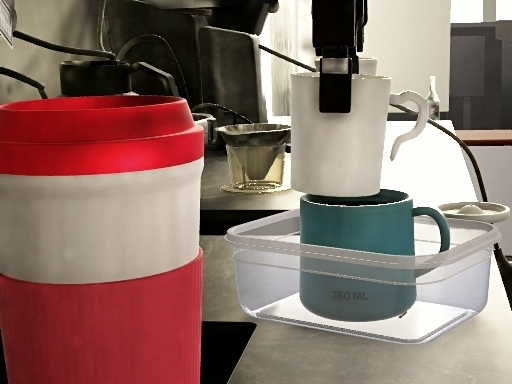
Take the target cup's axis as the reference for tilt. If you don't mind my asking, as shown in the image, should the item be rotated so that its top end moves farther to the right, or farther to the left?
Its top end should move 4° farther to the left.

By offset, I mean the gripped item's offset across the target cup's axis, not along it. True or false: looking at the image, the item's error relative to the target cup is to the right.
False

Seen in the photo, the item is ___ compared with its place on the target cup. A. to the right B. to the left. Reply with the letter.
B
